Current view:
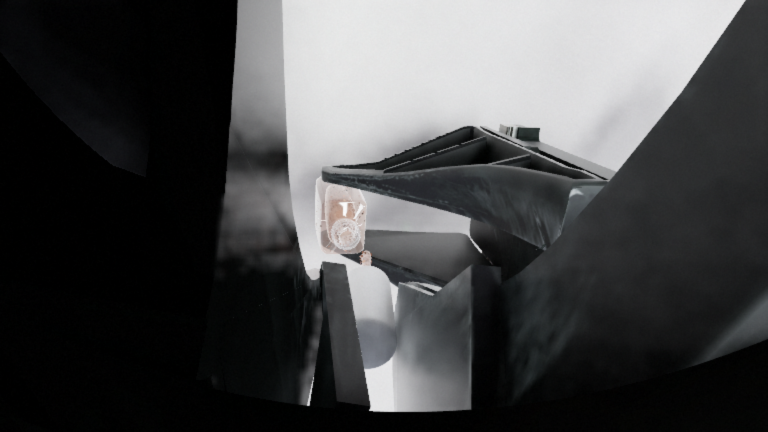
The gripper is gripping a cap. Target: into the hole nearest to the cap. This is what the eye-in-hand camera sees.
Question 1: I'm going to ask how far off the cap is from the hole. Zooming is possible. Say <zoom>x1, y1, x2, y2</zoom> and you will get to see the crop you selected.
<zoom>320, 210, 430, 320</zoom>
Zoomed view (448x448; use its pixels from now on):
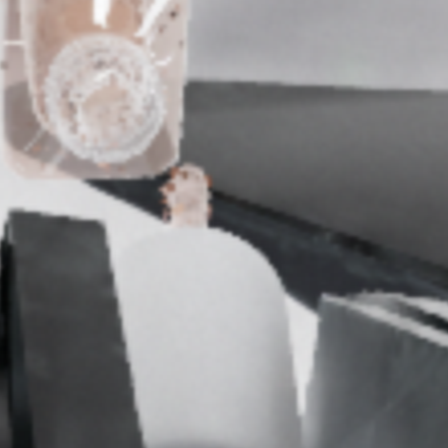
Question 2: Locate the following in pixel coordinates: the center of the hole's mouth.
(110, 116)
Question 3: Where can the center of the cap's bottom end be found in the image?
(186, 182)
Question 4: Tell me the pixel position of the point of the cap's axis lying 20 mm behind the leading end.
(187, 287)
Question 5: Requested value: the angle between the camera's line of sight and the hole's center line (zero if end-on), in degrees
24.4°
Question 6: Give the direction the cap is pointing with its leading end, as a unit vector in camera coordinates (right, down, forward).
[-0.04, -0.32, 0.95]
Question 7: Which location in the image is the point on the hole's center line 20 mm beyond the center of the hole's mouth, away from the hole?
(138, 204)
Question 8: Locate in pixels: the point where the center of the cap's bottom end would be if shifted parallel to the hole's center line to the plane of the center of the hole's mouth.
(151, 90)
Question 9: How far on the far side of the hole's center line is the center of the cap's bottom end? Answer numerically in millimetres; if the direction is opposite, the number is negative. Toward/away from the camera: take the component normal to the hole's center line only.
-1.2
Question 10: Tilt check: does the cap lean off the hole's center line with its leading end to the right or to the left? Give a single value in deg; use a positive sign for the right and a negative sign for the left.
8.3
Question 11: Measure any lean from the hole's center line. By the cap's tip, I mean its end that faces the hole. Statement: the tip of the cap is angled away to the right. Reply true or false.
true
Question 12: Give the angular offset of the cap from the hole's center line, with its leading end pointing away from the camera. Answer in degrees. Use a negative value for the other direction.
4.4
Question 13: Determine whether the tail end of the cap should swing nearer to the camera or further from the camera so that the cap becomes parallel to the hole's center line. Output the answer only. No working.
further
